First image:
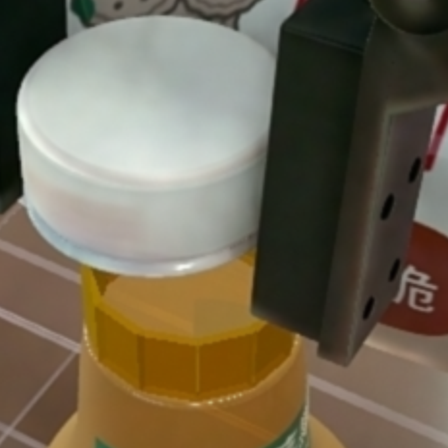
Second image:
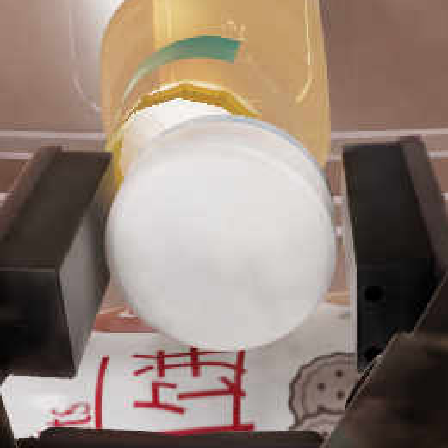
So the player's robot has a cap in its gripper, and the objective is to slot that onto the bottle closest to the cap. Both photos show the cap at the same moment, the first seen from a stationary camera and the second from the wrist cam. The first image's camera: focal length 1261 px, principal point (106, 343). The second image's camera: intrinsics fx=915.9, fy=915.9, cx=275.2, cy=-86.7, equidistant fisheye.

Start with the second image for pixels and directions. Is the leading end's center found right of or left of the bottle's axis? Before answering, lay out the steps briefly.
Leading end at (226, 216), bottle at (185, 183)
Gap along the axis ≈ 8.4 mm
Pushed straight on, it lands at (229, 200)
Its miss has a component of 47.2 px right
Scale that way ≈ 5.32 px/mm
Offset = 47.2 / 5.32 = 8.9 mm
Answer: right
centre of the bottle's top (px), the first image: (192, 261)
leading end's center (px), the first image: (156, 185)
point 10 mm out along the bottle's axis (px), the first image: (192, 211)
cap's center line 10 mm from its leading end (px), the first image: (155, 131)
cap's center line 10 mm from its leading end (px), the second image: (222, 238)
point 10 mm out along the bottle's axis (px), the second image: (179, 201)
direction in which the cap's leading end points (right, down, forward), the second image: [0.02, -0.05, 1.00]
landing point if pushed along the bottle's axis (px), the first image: (157, 227)
